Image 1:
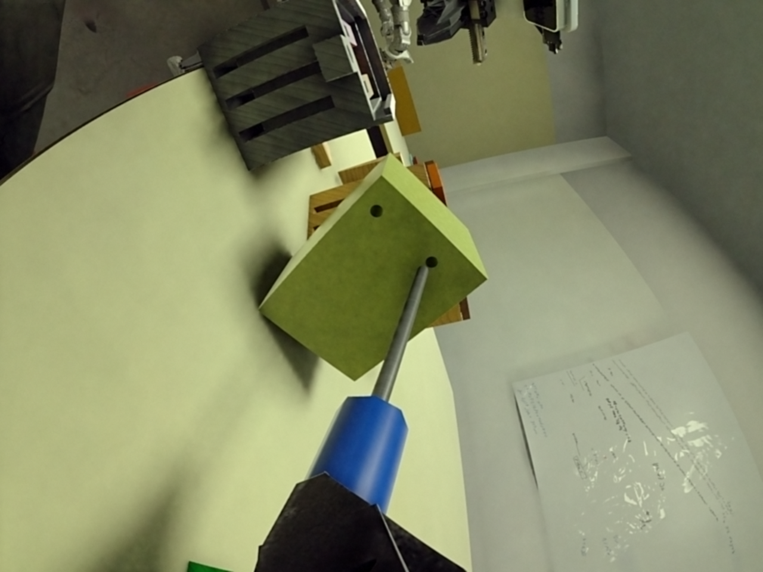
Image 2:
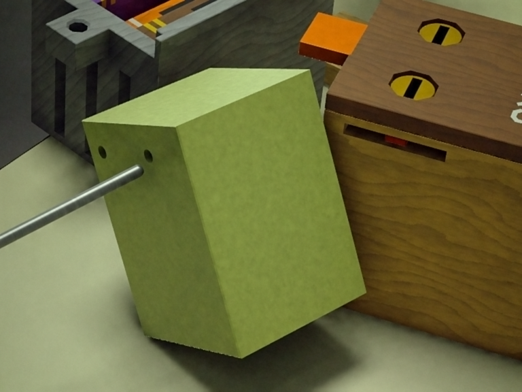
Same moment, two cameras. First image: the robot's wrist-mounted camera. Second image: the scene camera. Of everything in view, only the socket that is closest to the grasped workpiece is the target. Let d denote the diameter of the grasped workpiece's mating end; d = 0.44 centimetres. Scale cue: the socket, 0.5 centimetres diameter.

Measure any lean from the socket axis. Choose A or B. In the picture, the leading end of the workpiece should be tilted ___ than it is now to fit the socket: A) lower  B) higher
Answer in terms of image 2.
A
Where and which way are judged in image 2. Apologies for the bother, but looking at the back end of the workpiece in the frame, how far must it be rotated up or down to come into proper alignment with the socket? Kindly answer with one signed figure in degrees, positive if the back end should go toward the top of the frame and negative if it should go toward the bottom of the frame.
+3.3°
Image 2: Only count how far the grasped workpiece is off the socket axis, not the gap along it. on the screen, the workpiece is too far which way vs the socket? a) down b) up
a
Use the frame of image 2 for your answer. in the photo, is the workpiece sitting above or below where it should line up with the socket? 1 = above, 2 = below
2
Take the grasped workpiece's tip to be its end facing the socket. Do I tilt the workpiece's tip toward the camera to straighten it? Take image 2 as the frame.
No.
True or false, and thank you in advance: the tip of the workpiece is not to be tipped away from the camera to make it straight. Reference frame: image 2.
False
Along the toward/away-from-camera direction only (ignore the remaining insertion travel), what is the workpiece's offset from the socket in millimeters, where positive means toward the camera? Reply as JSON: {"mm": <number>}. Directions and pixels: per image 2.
{"mm": -2.1}
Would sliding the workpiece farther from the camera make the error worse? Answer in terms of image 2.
Yes
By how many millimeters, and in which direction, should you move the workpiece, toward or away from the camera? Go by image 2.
2.1 mm toward the camera
